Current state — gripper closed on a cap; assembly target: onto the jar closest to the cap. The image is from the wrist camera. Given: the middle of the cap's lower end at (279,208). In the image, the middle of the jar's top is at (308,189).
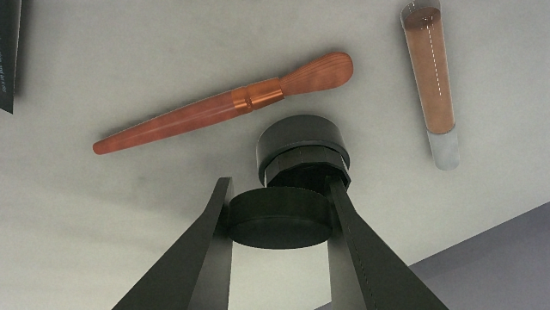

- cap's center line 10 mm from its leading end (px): (279,229)
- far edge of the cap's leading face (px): (285,224)
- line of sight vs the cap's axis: 68.0°
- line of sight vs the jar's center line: 56.4°
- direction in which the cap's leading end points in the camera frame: [0.00, -0.85, 0.53]
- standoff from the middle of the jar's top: 7.6 mm
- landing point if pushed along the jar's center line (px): (277,194)
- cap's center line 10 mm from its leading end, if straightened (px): (282,227)
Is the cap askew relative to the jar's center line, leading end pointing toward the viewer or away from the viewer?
toward
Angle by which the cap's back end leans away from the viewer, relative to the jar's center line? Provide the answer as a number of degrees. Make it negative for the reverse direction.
+8.5
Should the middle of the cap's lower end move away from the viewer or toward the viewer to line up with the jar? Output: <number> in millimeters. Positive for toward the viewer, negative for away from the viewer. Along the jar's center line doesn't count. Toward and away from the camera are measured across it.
+0.4
